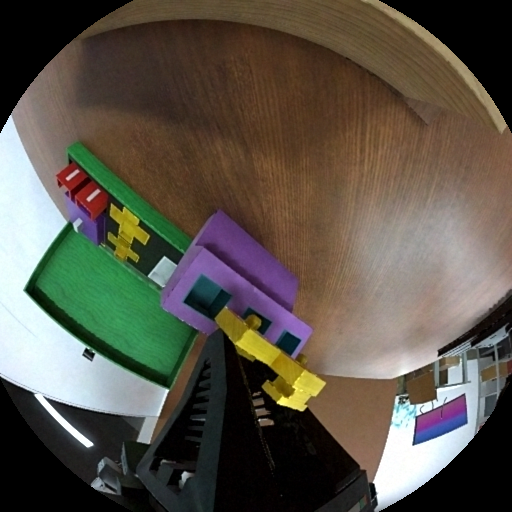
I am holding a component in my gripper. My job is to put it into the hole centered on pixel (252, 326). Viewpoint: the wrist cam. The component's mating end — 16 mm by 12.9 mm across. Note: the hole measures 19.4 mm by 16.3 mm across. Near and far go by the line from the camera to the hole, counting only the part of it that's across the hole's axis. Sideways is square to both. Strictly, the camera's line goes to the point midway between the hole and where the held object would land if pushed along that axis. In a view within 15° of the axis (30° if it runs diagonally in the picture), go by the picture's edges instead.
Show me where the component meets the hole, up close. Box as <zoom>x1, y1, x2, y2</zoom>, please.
<zoom>140, 260, 320, 440</zoom>
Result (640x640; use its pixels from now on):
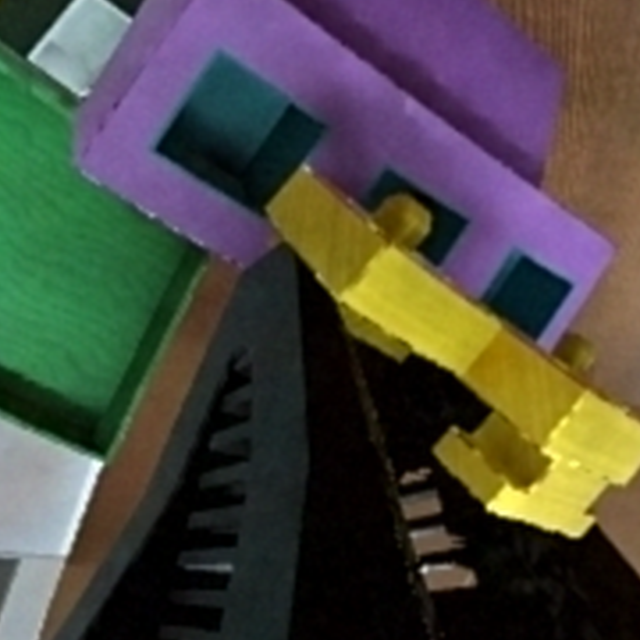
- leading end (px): (332,239)
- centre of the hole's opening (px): (401,237)
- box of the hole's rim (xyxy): [327, 167, 469, 300]
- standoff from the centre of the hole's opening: 3.0 mm
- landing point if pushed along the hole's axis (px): (324,231)
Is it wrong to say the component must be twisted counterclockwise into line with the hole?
No
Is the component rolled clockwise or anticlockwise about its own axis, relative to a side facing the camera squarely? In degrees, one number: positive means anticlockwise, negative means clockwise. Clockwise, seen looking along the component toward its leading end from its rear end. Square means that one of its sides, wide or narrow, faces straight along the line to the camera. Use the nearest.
8
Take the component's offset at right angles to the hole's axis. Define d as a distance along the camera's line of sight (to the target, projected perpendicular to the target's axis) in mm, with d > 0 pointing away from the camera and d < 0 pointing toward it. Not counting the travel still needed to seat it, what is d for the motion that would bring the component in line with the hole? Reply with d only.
11.0
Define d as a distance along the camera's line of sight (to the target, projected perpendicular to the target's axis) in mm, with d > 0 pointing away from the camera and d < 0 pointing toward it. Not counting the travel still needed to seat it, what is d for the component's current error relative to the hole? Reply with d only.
-11.0
